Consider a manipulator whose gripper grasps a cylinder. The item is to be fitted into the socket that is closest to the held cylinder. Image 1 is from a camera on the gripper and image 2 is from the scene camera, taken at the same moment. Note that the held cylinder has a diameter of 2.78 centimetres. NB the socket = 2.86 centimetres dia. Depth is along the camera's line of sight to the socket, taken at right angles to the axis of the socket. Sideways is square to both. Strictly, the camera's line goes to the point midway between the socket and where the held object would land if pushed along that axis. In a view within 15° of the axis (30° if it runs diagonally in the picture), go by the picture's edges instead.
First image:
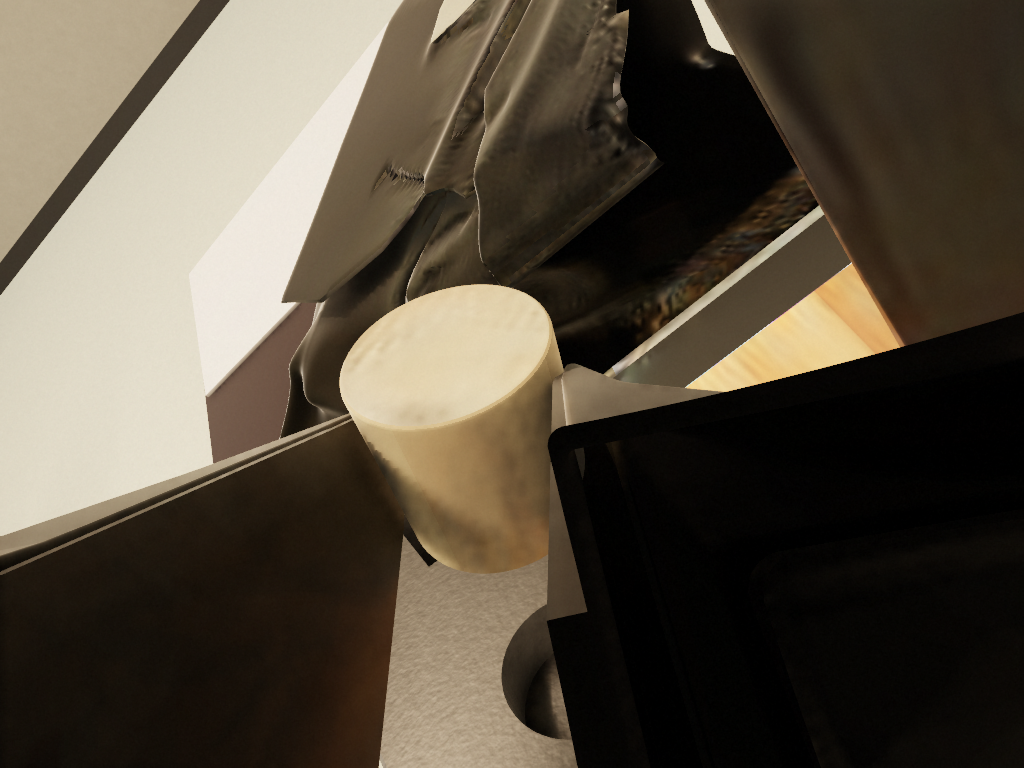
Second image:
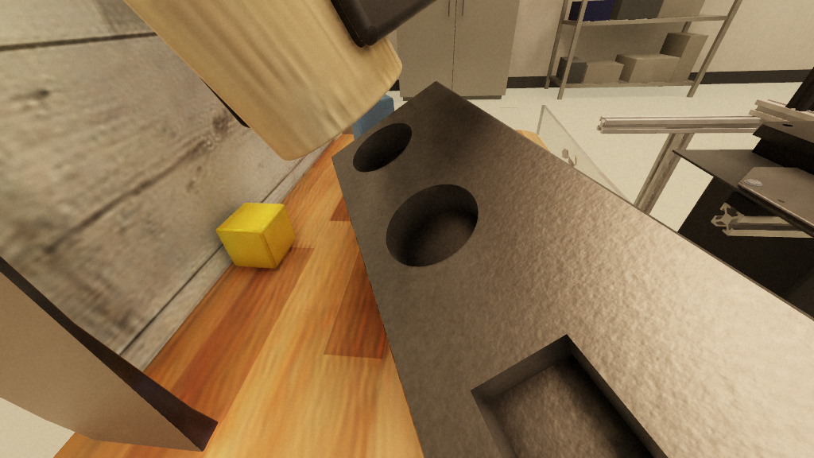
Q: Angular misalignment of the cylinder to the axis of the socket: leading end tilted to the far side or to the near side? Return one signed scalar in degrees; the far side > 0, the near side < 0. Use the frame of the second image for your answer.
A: -8
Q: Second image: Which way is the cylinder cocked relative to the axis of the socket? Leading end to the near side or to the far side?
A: Near side
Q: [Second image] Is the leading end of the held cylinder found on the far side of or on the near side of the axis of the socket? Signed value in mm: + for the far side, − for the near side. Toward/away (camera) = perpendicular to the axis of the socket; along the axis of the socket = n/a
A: -2.5
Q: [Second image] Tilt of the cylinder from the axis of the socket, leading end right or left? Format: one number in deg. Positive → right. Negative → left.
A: 1
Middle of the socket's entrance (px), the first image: [576, 659]
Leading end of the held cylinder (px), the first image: [501, 495]
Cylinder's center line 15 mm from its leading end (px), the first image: [474, 427]
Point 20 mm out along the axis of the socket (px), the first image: [543, 591]
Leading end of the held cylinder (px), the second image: [340, 111]
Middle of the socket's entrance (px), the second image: [428, 222]
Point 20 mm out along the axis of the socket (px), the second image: [394, 174]
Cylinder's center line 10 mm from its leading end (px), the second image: [301, 59]
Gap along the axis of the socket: 39.8 mm
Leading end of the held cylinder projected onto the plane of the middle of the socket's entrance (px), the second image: [428, 230]
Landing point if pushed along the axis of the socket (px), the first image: [573, 646]
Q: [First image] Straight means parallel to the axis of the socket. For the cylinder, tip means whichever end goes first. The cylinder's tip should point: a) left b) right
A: b
